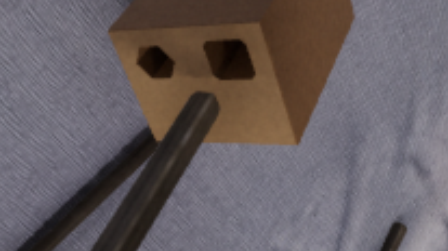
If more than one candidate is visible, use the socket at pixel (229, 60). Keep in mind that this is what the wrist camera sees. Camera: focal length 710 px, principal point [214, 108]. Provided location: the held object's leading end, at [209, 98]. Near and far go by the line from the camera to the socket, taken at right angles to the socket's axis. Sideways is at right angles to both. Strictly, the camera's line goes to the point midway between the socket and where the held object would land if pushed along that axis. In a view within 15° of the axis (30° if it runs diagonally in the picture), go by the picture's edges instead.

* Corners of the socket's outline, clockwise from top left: [200, 41], [244, 38], [257, 79], [215, 80]
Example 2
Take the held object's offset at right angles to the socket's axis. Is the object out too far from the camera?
Yes
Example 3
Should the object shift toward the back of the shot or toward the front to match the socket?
Toward the front
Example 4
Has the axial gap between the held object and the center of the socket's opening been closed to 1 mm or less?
No
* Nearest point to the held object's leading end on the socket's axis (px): [218, 77]
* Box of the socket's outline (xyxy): [200, 38, 257, 80]
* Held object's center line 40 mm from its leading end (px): [120, 240]
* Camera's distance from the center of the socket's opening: 15.9 cm
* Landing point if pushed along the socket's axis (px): [219, 81]
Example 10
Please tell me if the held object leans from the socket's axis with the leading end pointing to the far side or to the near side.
Near side
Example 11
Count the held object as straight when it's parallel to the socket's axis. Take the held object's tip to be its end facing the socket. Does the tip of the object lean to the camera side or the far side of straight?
It leans to the camera side, by 8°.
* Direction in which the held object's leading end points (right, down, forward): [0.42, -0.69, 0.59]
